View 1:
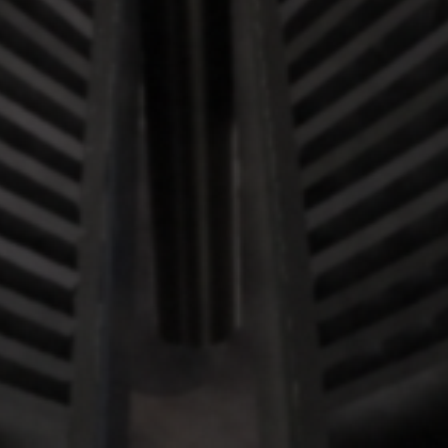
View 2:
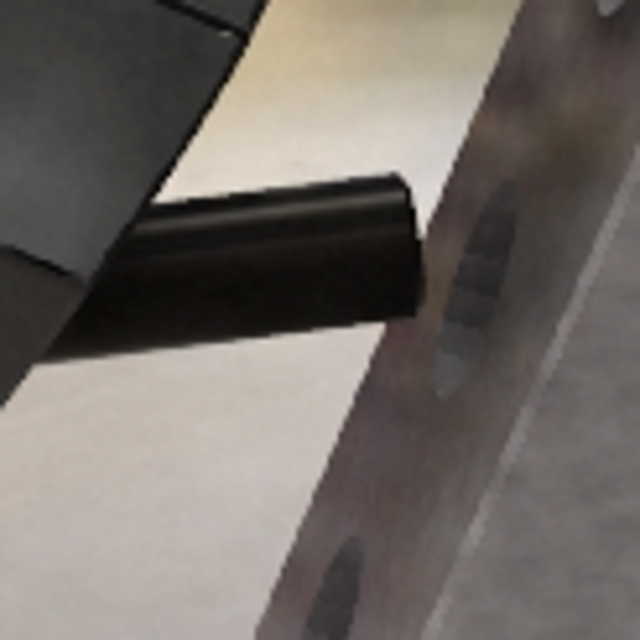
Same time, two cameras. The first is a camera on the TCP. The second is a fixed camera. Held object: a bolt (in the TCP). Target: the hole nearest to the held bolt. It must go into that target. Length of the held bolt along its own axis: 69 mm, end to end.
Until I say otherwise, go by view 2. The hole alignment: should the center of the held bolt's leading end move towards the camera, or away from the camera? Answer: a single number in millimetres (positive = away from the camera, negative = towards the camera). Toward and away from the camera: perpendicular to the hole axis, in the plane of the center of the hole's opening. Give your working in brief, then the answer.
View 2: leading end at (414, 244), hole at (475, 287)
View 1: leading end at (196, 327), hole at (161, 341)
Let g be the gap along the axis, d the offset away from view 2's camera, and s the offset downward in view 2
s ≈ -1.2 mm
In view 2 it looks 4.1 mm out along the axis: 0.98 g + 0.21 d = 4.1
In view 1 it looks 3.3 mm across the axis (right is positive): 0.95 d - 0.32 s = 3.3
Solving: g = 3.5 mm, d = 3.1 mm
=> -3.1
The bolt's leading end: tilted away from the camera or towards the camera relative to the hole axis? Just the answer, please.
towards
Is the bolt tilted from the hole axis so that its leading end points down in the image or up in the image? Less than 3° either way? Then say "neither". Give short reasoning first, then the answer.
Leading end at (414, 244)
10 mm back along its center line: (242, 266)
If it were straight, that would be at (250, 191)
The difference has a component of 74.0 px down in the image
At about 17.42 px/mm, that's 74.0 / 17.42 = 4.2 mm
Its back end leans asin(4.2 / 10) = 25° that way, so its leading end points up in the image
=> up
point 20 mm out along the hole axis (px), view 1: (167, 234)
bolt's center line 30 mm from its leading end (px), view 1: (187, 55)
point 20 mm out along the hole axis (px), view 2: (144, 179)
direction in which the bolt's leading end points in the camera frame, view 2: [0.99, -0.12, 0.03]
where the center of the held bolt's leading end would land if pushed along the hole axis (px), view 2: (471, 262)
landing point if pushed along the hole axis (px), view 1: (195, 344)
